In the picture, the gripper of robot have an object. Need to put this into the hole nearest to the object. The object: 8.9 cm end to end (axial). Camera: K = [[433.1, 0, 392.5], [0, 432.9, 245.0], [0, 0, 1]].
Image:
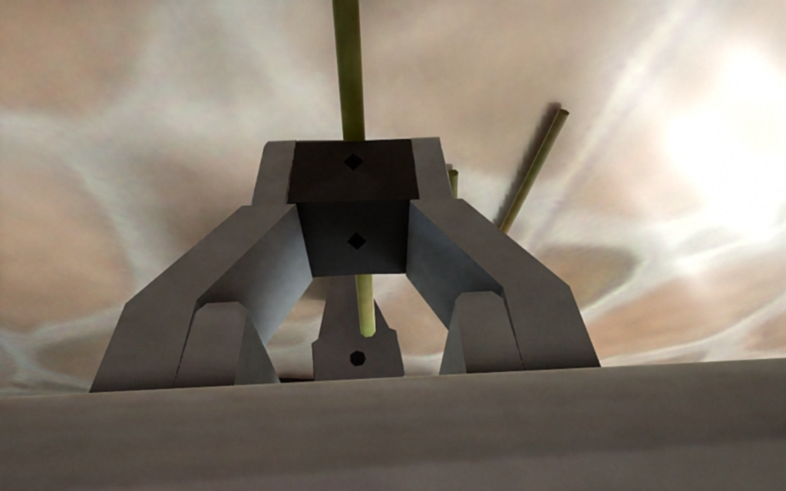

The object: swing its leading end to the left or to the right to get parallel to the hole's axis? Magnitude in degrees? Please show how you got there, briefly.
Leading end at (367, 330)
50 mm back along its center line: (357, 173)
If it were straight, that would be at (361, 187)
The difference has a component of 2.6 px to the left
At about 5.64 px/mm, that's 2.6 / 5.64 = 0.5 mm
Its tail end leans asin(0.5 / 50) = 1° that way, so its leading end points to the right
So: left, 1°
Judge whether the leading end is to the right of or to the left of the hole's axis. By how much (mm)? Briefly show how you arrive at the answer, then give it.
Leading end at (367, 330), hole at (357, 358)
Gap along the axis ≈ 21.0 mm
Pushed straight in, it lands at (369, 366)
Its miss has a component of 11.4 px to the right
Scale that way ≈ 3.34 px/mm
Offset = 11.4 / 3.34 = 3.4 mm
So: right, 3.4 mm
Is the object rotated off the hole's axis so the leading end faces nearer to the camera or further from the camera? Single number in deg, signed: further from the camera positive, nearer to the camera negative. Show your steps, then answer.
If it were straight, the object would be seen about 29° from end-on
It's seen about 34° from end-on
Its tail end leans 34 - 29 = 5° further from the camera, so its leading end points nearer to the camera
So: -5
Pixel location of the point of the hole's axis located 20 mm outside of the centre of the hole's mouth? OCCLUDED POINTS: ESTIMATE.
(354, 324)
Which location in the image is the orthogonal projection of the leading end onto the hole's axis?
(354, 322)
